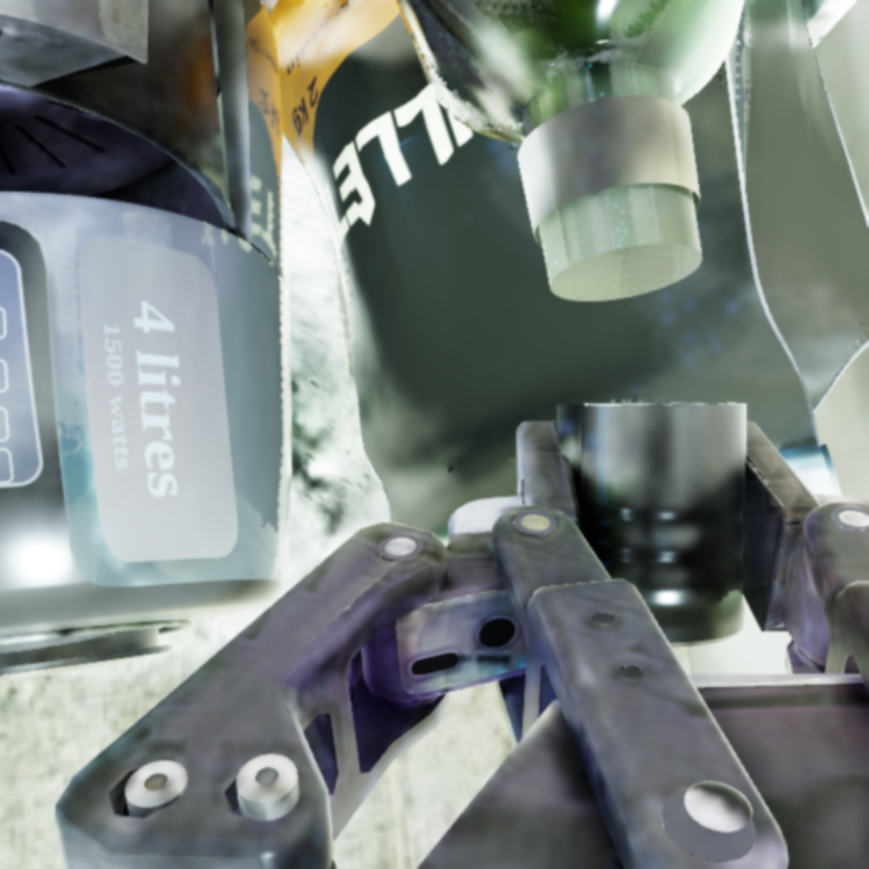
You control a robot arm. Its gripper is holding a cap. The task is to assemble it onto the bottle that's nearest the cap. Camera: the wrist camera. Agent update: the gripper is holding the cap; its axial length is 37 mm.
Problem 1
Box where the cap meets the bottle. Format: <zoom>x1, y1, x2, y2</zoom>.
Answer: <zoom>329, 90, 869, 630</zoom>
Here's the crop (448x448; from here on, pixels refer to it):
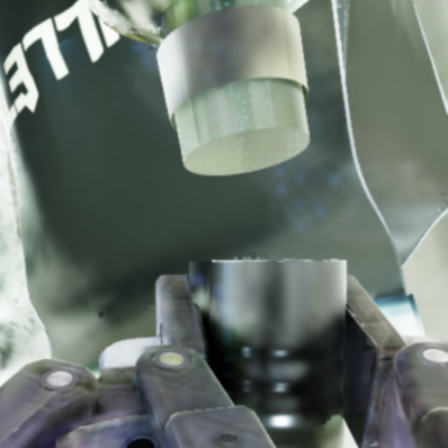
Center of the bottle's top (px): (245, 153)
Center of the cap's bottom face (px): (266, 260)
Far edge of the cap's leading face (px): (268, 259)
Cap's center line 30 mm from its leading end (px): (265, 407)
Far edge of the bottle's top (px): (249, 172)
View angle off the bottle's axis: 71°
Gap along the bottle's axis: 25.9 mm
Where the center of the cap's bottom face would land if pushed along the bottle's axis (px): (245, 140)
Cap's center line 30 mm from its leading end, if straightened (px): (291, 409)
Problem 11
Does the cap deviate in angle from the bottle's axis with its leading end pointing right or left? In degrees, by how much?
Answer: Right, 10°
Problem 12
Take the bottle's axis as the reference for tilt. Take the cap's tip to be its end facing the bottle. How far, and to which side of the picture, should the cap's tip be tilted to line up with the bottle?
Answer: 10° to the left
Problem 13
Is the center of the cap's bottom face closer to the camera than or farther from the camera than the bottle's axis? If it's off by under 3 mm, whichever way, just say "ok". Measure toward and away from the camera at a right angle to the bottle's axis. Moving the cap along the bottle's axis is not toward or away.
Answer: Closer
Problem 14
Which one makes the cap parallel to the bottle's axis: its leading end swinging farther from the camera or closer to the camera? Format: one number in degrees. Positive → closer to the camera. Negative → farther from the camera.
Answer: -11
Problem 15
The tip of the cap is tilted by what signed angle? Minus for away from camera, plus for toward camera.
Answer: +11°
